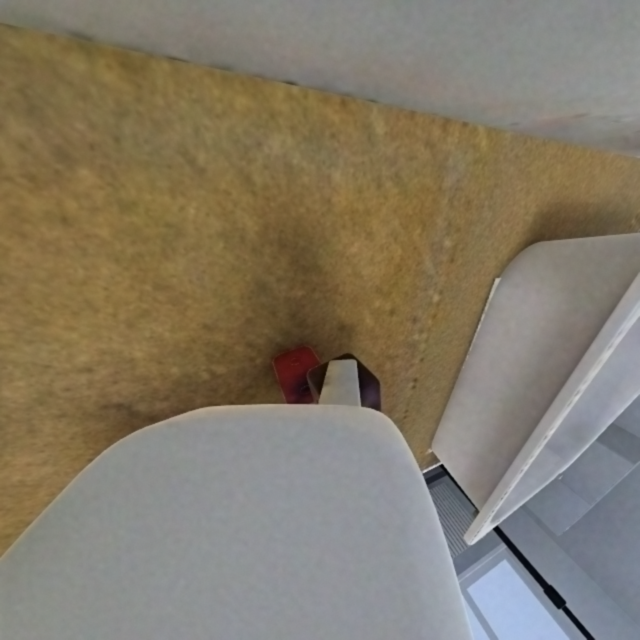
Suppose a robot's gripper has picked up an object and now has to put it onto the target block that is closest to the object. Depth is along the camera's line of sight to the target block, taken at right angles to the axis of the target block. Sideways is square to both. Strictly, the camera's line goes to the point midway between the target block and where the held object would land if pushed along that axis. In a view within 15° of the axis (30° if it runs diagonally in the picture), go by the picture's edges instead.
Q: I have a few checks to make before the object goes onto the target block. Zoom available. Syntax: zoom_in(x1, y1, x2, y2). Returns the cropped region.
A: zoom_in(260, 310, 400, 450)
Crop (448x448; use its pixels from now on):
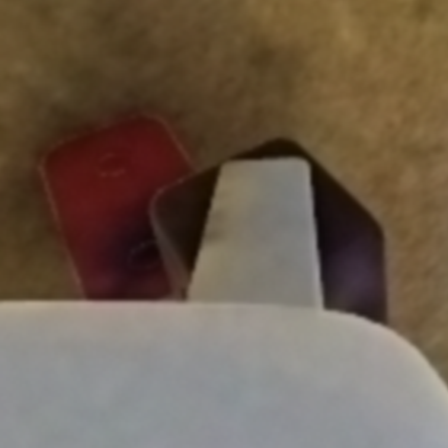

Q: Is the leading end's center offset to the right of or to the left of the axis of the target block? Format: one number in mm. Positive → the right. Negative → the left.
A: 20.2

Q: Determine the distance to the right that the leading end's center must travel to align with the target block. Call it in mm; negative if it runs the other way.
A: -20.2

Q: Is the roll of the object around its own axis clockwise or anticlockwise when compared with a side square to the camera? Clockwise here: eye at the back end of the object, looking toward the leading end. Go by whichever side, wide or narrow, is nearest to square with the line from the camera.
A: clockwise

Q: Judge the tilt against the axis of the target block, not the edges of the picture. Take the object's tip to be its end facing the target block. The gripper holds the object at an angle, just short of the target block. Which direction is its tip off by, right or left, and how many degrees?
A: Left, 3 degrees

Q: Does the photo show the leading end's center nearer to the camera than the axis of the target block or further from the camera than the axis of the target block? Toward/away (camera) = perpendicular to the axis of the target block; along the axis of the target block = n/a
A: nearer

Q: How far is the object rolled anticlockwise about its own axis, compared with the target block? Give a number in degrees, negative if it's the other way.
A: 1

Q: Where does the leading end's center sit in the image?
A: (228, 216)

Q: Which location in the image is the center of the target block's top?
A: (148, 257)

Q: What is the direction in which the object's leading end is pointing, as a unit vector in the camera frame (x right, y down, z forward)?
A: [-0.42, -0.40, 0.82]

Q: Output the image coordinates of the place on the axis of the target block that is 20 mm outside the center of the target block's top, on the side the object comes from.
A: (179, 324)

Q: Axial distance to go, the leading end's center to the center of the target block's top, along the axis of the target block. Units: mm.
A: 3.4 mm

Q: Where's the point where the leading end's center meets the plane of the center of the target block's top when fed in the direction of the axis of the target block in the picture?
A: (222, 206)
